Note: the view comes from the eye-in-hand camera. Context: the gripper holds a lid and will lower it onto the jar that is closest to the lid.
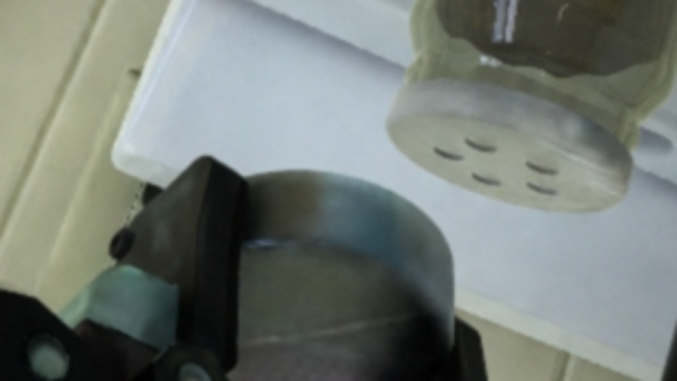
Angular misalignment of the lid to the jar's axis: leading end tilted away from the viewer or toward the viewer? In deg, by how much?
Away, 28°
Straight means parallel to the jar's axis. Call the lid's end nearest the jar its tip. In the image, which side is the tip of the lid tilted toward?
Left
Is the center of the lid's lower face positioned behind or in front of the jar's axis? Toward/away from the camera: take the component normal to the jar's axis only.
Behind
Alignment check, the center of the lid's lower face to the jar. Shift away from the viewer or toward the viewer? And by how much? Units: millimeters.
Toward, 5 mm
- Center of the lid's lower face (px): (311, 263)
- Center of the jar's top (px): (499, 167)
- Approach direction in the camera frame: [0.35, -0.91, 0.22]
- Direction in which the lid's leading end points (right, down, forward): [0.11, -0.74, 0.66]
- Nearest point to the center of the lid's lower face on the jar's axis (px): (453, 308)
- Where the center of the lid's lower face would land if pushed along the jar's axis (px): (360, 130)
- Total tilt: 31°
